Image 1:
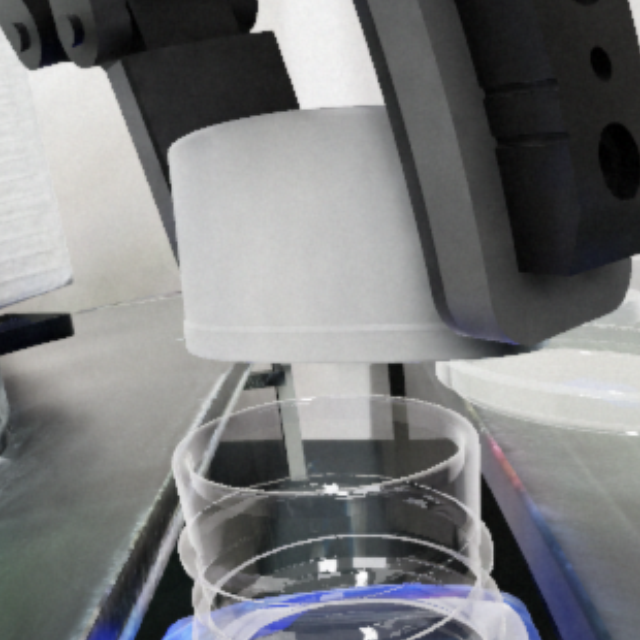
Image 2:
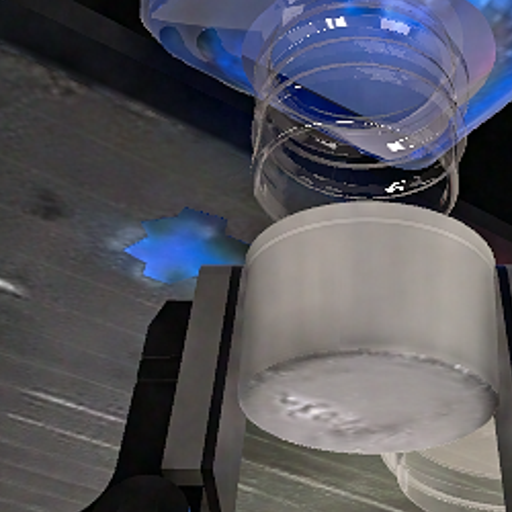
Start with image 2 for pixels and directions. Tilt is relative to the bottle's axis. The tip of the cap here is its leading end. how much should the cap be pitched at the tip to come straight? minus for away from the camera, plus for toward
-4°
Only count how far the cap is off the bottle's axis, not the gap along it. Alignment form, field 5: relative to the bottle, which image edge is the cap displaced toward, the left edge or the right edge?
Right edge
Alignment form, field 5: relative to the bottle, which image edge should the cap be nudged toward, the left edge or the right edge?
Left edge
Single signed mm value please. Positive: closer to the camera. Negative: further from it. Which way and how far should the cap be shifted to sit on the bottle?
10
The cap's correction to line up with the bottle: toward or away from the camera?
Toward
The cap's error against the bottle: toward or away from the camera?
Away
